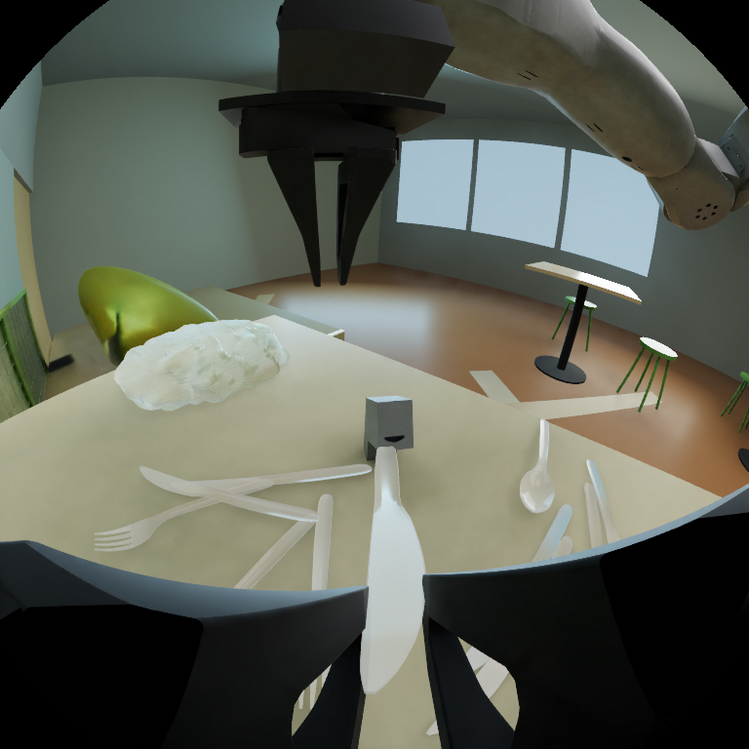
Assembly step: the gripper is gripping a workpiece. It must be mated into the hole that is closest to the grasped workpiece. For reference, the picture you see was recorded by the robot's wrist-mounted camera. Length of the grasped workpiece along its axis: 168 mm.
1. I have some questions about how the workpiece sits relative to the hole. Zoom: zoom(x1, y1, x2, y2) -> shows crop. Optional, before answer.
zoom(330, 400, 430, 500)
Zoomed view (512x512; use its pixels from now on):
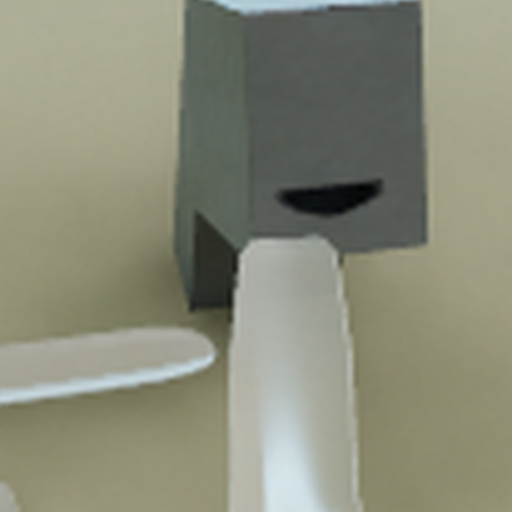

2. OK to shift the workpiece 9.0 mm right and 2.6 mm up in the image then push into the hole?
No. Tilt the workpiece's tail end 15° right, pivoting on its leading end. Then make that move, and push it straight in.
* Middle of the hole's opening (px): [331, 200]
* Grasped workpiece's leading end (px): [287, 241]
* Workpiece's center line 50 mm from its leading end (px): [295, 378]
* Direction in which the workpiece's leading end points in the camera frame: [0.02, -0.05, 1.00]
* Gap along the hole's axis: 10.3 mm
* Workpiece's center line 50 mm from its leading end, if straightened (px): [423, 356]
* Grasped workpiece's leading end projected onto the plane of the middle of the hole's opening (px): [266, 223]
